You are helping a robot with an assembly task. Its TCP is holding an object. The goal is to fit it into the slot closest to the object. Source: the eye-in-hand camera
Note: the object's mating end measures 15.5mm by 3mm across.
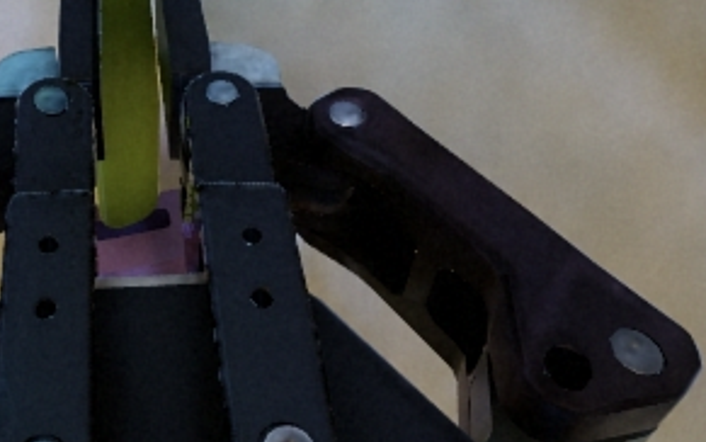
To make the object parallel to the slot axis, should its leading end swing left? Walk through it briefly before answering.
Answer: Leading end at (129, 222)
30 mm back along its center line: (126, 108)
If it were straight, that would be at (113, 115)
The difference has a component of 13.7 px right
At about 4.78 px/mm, that's 13.7 / 4.78 = 2.9 mm
Its rear end leans asin(2.9 / 30) = 6° that way, so its leading end points left
Final answer: No
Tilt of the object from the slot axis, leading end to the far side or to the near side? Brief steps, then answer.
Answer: Leading end at (129, 222)
30 mm back along its center line: (126, 108)
If it were straight, that would be at (113, 115)
The difference has a component of 5.6 px to the far side
At about 2.82 px/mm, that's 5.6 / 2.82 = 2.0 mm
Its rear end leans asin(2.0 / 30) = 4° that way, so its leading end points to the near side
Final answer: Near side
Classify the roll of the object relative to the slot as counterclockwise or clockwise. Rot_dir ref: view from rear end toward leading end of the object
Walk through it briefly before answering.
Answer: Across its leading end, its midline runs from (107, 230) to (151, 214)
Matched to the slot, that would run from (104, 225) to (154, 219)
So it's rolled about 20° counterclockwise
Final answer: Counterclockwise
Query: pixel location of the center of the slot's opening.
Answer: (129, 224)
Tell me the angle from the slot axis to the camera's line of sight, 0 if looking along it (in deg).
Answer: 47
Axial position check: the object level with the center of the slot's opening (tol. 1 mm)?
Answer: Yes
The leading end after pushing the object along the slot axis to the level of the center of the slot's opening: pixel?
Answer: (130, 225)
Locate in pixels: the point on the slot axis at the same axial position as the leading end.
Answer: (128, 221)
